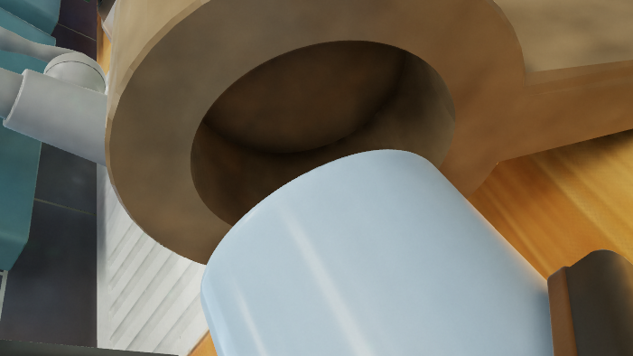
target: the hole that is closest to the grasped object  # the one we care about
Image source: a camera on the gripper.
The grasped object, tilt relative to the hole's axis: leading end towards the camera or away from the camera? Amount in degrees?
8° towards
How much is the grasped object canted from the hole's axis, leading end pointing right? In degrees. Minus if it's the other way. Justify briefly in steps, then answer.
Leading end at [323, 241]
10 mm back along its center line: [358, 299]
If it were straight, that would be at [340, 302]
The difference has a component of 17.6 px right
At about 7.52 px/mm, that's 17.6 / 7.52 = 2.3 mm
Its back end leans asin(2.3 / 10) = 13° that way, so its leading end points left
Answer: -13
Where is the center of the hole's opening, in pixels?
[327, 156]
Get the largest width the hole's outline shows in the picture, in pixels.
272
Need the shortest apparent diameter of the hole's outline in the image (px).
188
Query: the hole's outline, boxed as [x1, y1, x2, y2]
[190, 40, 454, 239]
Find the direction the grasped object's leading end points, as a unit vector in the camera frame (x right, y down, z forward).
[-0.46, -0.69, 0.56]
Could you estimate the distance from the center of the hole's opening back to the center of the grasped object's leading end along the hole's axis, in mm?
15.1
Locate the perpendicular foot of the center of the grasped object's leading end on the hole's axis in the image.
[351, 229]
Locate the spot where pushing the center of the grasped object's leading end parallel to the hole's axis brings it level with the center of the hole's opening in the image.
[302, 167]
